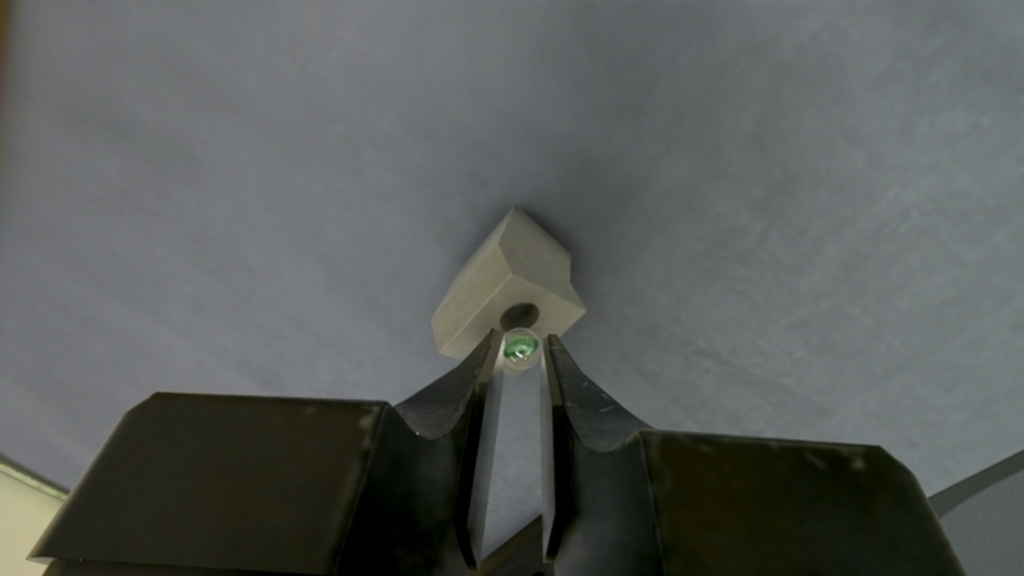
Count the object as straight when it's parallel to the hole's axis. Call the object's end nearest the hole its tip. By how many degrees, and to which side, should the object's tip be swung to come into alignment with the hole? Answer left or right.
3.1 degrees, left

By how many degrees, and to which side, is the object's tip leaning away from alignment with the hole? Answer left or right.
3.1 degrees, right

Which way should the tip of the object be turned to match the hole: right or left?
Left

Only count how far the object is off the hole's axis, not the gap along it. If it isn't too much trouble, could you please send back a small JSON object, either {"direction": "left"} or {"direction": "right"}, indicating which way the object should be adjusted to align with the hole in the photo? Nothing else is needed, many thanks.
{"direction": "right"}

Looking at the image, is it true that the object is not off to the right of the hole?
Yes

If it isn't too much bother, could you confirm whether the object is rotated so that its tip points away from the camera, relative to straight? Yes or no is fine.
No

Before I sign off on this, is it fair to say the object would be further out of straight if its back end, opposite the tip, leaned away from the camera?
Yes
